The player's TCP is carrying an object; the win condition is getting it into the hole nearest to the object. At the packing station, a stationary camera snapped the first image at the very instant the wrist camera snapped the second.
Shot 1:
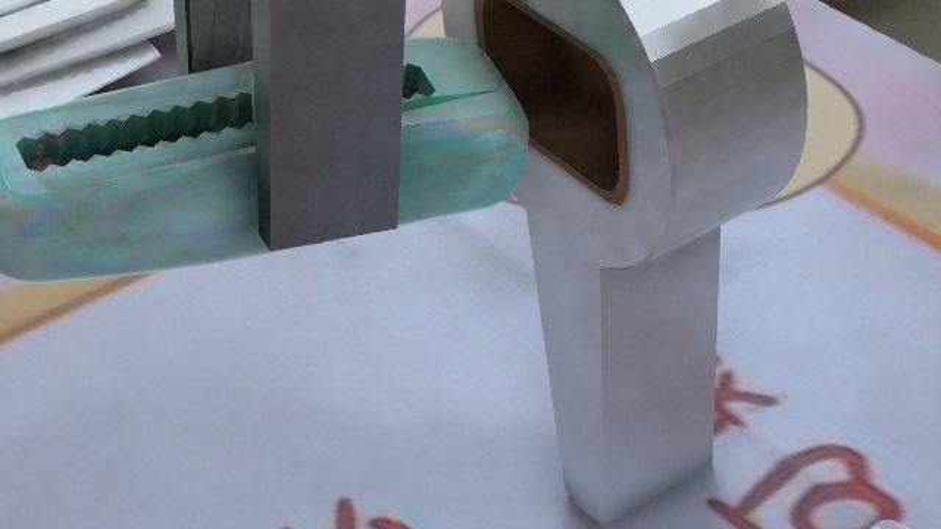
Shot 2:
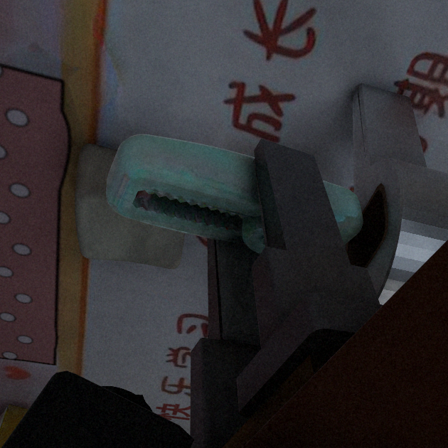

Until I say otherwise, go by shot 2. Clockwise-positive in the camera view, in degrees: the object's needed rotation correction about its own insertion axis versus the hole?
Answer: -7°

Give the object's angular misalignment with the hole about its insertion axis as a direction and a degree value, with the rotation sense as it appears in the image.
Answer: clockwise 7 deg

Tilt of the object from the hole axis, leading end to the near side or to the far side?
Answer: far side

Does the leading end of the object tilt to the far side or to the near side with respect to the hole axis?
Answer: far side

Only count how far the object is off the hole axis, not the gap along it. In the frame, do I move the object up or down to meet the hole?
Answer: down

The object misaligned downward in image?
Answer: No

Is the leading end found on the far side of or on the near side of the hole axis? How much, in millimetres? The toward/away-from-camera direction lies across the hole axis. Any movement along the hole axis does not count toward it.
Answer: near side, 0.3 mm

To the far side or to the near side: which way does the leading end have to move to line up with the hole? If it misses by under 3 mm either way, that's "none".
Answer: none

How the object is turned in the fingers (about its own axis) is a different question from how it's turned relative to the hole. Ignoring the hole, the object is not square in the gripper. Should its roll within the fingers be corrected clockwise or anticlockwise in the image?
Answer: Anticlockwise

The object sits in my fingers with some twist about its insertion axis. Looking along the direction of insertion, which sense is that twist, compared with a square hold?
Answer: Clockwise
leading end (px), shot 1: (507, 110)
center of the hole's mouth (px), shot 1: (549, 91)
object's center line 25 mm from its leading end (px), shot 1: (327, 143)
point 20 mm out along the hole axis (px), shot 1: (420, 149)
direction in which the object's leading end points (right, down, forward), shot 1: [0.91, -0.19, 0.37]
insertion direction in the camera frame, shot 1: [0.82, -0.40, 0.40]
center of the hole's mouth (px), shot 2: (364, 237)
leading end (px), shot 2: (349, 227)
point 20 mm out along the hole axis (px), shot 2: (302, 223)
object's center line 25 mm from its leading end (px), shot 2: (275, 209)
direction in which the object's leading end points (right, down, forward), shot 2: [0.86, 0.22, 0.46]
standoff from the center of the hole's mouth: 5.5 mm
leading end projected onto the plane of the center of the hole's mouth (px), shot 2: (366, 231)
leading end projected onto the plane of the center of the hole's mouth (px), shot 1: (542, 94)

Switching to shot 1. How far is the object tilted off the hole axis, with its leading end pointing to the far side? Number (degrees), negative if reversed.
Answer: -2

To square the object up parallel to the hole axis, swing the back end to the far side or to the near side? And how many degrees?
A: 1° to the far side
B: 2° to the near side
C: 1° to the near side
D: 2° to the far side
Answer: B
